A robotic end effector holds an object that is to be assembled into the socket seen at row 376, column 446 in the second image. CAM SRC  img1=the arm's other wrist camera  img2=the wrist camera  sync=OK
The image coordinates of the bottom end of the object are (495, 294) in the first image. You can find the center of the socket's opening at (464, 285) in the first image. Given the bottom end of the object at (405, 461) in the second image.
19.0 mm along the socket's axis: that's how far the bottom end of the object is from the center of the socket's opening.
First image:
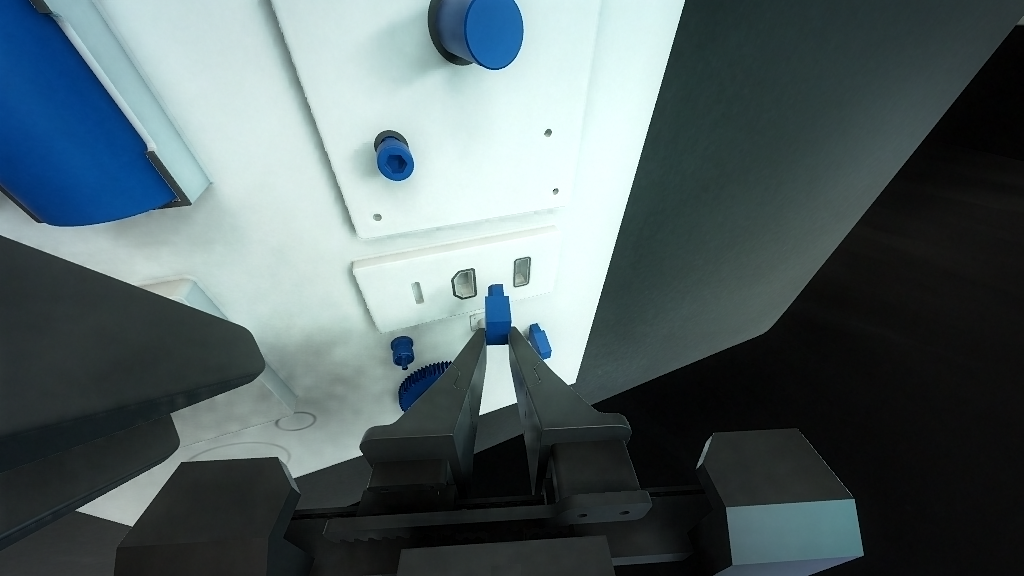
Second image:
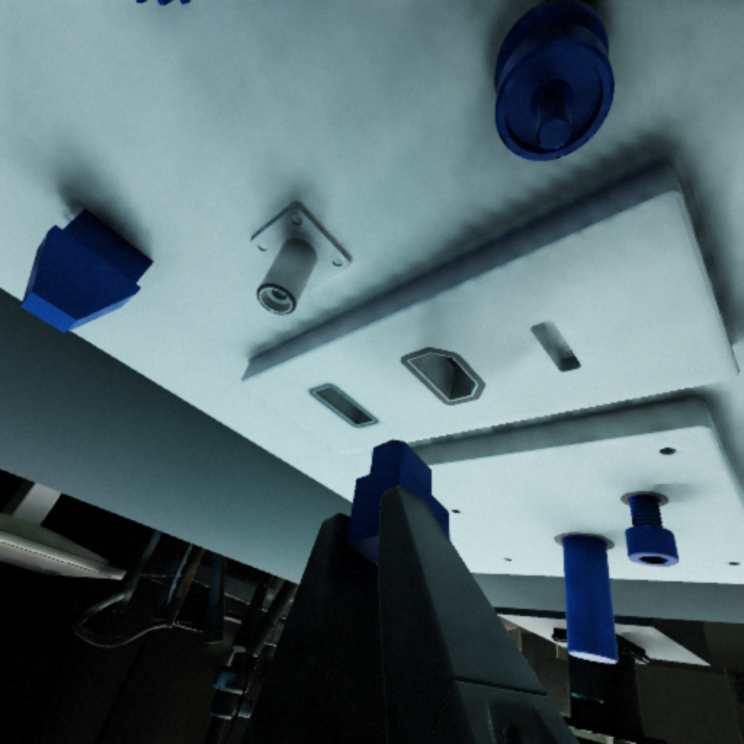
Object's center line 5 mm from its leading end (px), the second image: (404, 477)
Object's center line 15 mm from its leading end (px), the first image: (496, 315)
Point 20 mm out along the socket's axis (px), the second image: (436, 447)
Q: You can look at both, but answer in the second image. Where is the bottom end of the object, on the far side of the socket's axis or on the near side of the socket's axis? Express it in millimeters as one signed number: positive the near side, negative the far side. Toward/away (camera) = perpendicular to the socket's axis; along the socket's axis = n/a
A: -12.5
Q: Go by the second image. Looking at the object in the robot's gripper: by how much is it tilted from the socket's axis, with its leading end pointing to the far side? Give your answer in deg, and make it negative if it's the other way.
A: +14.2
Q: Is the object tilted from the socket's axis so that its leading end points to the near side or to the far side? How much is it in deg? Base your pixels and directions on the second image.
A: 14.2° to the far side
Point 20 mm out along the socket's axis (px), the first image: (472, 307)
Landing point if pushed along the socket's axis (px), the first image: (485, 273)
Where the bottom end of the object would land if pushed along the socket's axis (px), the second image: (416, 399)
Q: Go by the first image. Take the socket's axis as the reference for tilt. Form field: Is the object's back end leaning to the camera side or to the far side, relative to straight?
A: The back end leans 2.9° to the far side.
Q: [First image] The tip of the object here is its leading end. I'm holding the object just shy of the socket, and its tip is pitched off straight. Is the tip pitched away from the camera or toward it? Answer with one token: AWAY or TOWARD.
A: TOWARD
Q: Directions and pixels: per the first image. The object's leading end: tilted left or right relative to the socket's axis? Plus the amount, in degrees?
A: 15.5° right
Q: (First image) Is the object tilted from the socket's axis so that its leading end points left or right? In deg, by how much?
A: 15.5° right
